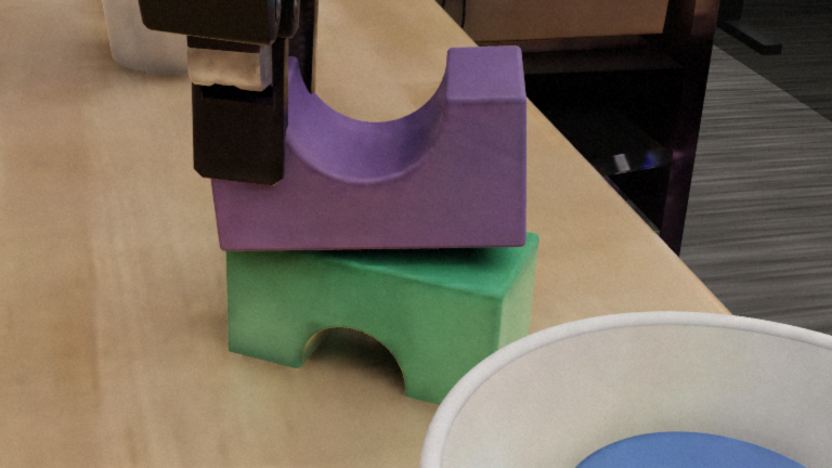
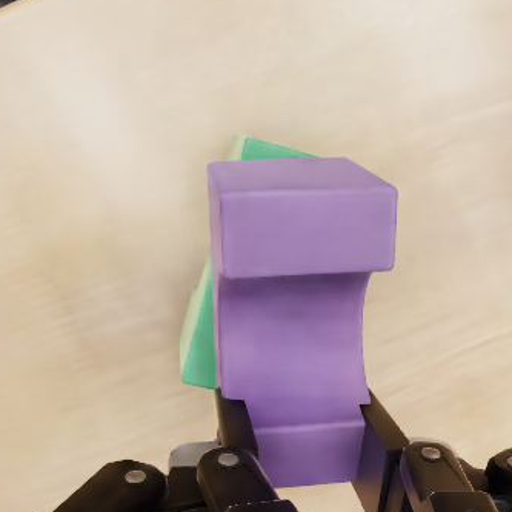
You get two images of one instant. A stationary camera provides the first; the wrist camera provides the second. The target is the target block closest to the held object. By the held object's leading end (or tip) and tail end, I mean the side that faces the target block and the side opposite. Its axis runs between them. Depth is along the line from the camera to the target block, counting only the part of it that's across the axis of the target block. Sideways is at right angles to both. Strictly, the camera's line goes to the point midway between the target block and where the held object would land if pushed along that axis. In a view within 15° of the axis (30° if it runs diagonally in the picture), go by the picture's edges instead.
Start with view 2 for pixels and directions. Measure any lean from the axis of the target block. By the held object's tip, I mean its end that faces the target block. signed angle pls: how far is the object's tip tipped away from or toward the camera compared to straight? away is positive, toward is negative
-5°
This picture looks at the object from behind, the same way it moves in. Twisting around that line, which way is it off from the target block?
Counterclockwise.
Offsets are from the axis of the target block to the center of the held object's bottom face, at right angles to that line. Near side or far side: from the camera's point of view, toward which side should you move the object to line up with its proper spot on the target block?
Near side
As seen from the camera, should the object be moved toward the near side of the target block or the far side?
near
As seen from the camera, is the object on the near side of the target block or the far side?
far
